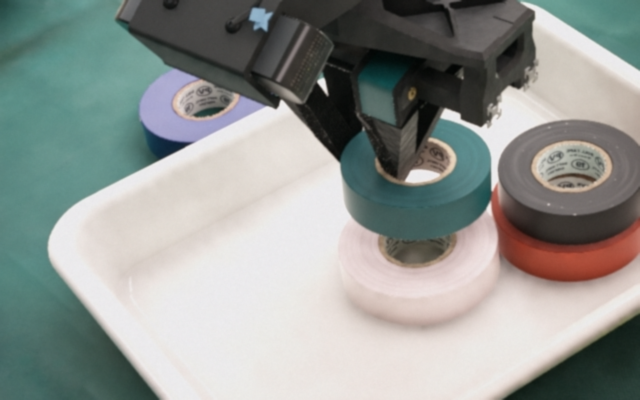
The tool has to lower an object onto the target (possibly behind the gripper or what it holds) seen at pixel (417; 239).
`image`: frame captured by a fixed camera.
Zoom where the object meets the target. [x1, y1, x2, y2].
[270, 70, 600, 400]
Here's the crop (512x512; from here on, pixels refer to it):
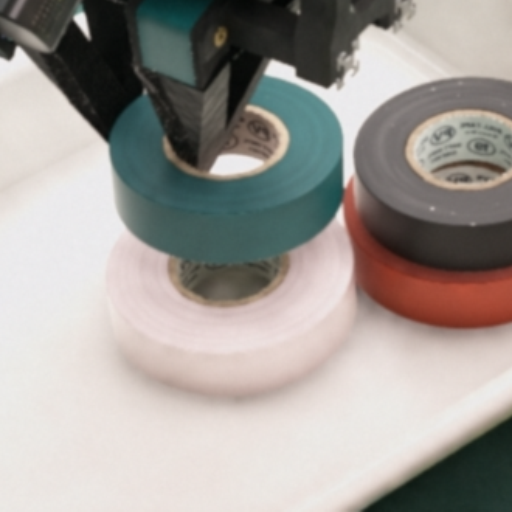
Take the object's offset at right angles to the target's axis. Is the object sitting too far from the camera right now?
Yes
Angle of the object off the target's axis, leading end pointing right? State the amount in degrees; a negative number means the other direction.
-2.7
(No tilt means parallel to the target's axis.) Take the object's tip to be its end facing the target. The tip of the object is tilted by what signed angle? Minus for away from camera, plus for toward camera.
+2.6°
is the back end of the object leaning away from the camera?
yes
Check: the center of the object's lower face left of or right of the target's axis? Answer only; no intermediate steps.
Right
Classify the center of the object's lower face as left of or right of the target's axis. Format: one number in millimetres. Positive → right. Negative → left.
2.5
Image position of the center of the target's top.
(228, 263)
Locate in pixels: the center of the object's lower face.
(228, 189)
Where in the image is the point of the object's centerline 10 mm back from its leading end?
(226, 163)
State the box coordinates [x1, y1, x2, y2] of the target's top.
[105, 182, 353, 351]
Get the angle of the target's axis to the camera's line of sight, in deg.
47.0
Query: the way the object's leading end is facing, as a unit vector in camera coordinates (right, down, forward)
[0.08, 0.78, 0.62]
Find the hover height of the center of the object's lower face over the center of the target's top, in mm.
20.4
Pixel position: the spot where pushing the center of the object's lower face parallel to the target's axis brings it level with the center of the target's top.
(233, 238)
